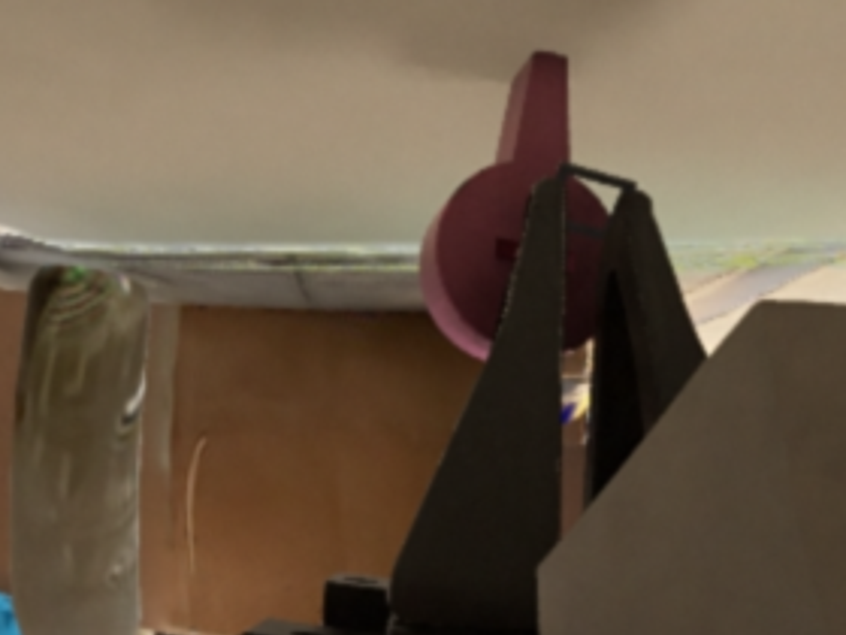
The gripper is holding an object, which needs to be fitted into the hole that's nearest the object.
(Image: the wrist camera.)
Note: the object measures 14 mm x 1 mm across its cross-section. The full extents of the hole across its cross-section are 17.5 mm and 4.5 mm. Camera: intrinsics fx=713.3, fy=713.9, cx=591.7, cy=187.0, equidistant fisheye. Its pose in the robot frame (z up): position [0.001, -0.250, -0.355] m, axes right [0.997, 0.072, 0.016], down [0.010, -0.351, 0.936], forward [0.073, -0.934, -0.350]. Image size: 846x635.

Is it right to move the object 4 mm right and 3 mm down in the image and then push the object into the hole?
No. That move goes the wrong way. Tilt the object's rear end 11 degrees right and 15 degrees down in the image, pivoting on its leading end. Roll it 12 degrees counterclockwise, as seen from its rear end. Shift the object 4 mm left and 3 mm down in the image. Then slide it straight in.
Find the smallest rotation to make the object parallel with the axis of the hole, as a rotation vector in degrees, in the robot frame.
[14, -6, -11]
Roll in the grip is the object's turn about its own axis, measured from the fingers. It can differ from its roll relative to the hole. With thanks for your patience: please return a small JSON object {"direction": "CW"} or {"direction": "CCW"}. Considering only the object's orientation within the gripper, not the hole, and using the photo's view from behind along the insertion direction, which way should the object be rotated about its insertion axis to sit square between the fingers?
{"direction": "CCW"}
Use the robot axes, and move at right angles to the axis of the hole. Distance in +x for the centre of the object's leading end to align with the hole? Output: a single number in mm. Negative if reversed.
-4
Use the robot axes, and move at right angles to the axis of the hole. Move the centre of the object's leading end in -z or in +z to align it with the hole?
+z
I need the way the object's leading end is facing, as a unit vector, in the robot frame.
[-0.17, -0.95, 0.26]
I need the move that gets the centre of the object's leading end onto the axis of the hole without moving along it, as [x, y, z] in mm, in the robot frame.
[-3.8, 1.5, 2.7]
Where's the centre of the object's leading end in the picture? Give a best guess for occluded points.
(575, 230)
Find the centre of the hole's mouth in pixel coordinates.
(535, 255)
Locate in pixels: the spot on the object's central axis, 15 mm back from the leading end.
(593, 186)
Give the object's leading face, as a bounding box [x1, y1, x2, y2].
[540, 219, 610, 241]
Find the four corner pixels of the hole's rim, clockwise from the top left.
(496, 237), (574, 251), (573, 272), (494, 258)
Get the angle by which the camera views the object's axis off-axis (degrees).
35 degrees
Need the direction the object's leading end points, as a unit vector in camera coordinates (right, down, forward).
[-0.23, 0.57, 0.79]
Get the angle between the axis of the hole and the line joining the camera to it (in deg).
26 degrees
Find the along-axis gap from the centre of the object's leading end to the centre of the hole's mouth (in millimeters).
11 mm
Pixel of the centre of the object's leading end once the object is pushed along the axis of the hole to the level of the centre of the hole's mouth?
(554, 244)
